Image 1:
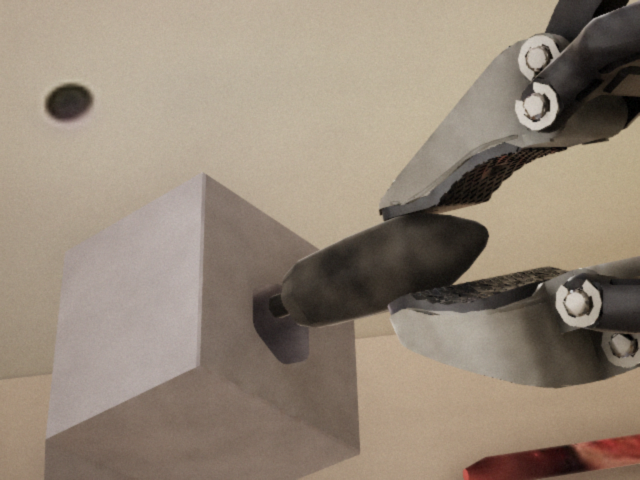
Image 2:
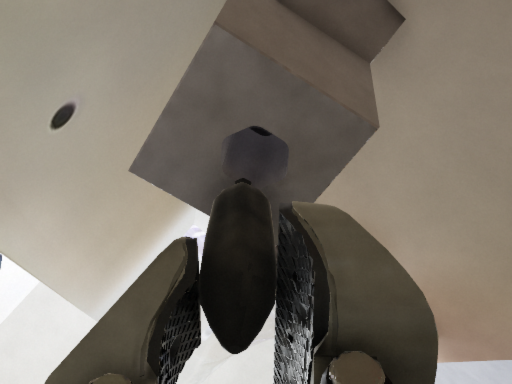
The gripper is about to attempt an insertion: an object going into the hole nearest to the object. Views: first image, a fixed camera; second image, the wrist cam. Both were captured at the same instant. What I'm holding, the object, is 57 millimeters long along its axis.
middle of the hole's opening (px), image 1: x=281, y=323
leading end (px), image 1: x=276, y=307
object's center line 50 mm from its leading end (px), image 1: x=456, y=242
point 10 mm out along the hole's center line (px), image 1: x=314, y=307
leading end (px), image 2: x=243, y=185
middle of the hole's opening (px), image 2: x=254, y=158
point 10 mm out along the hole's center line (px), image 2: x=250, y=177
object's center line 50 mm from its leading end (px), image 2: x=236, y=323
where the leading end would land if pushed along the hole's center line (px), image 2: x=245, y=177
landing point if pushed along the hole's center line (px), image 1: x=261, y=314
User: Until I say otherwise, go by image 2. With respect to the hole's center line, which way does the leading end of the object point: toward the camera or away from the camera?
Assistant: toward
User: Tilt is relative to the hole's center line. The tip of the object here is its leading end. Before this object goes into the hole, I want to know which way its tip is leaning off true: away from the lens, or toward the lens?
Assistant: Toward the lens
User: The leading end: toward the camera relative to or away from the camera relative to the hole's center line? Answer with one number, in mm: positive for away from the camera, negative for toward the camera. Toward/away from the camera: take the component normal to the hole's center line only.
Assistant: 6.9
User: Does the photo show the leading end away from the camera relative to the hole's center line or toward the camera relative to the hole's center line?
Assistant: away
